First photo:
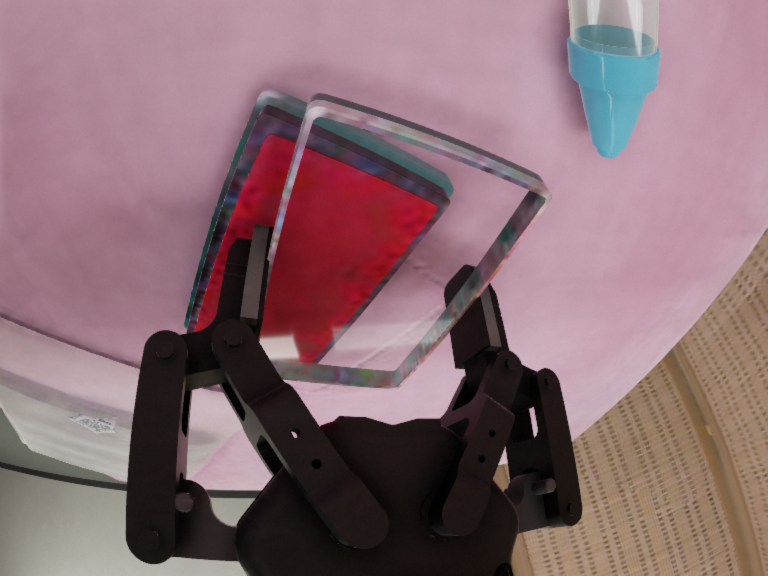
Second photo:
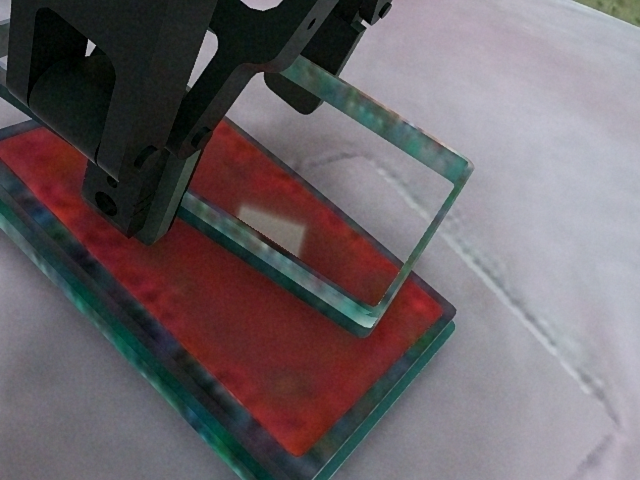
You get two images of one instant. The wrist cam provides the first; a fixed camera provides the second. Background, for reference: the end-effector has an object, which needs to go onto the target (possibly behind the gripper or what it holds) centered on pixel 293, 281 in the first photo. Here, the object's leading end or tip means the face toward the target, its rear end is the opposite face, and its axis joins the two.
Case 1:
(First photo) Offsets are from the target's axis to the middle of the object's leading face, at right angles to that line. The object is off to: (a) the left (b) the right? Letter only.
b
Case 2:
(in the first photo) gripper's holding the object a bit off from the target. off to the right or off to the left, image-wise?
to the right
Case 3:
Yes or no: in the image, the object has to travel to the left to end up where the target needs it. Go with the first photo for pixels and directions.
Yes
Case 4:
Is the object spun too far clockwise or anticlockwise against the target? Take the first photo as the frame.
anticlockwise
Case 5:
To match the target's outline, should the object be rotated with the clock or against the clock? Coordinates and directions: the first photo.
with
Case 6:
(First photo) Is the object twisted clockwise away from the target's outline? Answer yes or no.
No
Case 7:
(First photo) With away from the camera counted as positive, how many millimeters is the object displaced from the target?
-8 mm
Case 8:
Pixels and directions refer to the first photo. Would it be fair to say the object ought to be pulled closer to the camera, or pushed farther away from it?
pushed
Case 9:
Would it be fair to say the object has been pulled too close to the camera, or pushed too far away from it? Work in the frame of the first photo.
pulled
